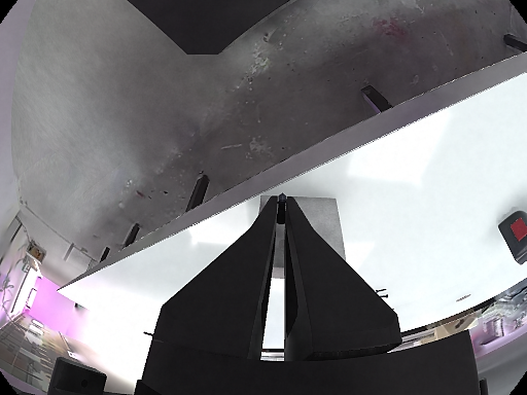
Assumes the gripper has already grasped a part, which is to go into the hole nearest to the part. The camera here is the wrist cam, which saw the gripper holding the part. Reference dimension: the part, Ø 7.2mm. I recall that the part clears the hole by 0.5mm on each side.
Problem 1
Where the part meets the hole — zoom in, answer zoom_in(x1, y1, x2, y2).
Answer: zoom_in(230, 160, 340, 270)
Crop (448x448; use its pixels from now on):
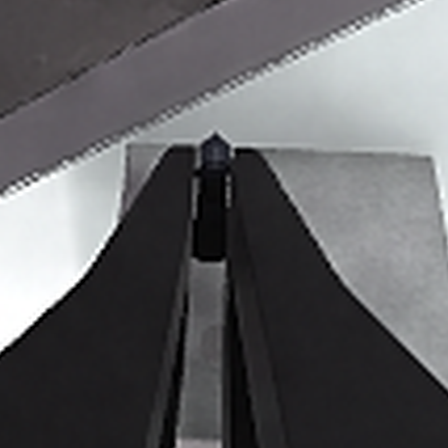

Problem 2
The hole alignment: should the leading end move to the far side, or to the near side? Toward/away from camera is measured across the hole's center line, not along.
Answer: far side

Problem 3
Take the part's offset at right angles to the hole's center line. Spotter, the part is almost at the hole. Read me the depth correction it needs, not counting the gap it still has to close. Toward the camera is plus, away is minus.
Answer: -3 mm

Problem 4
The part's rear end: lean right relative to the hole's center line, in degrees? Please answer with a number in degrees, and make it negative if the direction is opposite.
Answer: 0

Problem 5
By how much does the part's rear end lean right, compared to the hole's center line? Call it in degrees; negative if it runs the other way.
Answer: 0

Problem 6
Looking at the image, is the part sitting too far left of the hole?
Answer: Yes

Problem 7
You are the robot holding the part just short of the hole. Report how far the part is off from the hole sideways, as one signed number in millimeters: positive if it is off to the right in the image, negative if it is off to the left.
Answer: -3 mm

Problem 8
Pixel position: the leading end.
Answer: (208, 239)

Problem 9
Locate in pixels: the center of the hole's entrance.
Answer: (225, 345)

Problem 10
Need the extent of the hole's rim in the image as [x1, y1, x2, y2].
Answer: [198, 323, 252, 368]

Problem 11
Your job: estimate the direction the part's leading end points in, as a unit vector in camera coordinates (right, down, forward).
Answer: [0.02, 0.68, 0.74]

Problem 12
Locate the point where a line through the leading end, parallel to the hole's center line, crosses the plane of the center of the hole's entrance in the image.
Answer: (201, 359)
